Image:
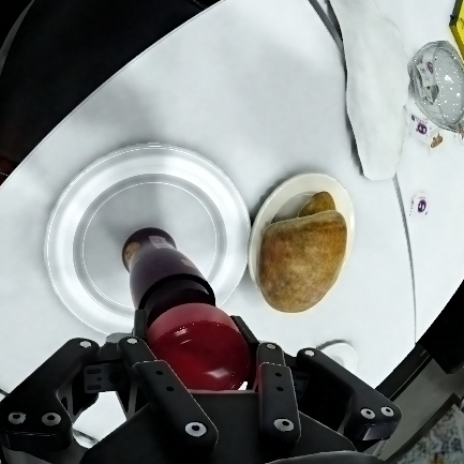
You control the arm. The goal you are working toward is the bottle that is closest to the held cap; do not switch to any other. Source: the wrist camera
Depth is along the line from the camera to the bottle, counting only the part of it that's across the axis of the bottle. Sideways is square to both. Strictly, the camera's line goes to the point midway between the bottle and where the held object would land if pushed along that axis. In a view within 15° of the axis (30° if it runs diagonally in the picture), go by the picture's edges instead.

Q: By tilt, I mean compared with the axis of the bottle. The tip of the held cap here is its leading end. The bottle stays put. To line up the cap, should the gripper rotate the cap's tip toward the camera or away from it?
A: Rotate the tip 12° toward the camera.

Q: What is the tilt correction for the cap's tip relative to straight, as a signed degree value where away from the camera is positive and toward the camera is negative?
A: -12°

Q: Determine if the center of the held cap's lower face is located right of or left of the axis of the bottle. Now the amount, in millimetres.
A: Left, 2.1 mm

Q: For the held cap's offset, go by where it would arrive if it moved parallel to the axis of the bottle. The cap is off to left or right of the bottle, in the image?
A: Left
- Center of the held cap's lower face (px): [191, 347]
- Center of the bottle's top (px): [183, 320]
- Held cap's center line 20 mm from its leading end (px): [197, 369]
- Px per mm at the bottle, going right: 1.7
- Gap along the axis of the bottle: 23.7 mm
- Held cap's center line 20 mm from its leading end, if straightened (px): [204, 373]
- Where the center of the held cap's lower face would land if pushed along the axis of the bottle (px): [179, 321]
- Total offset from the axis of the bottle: 2.1 mm
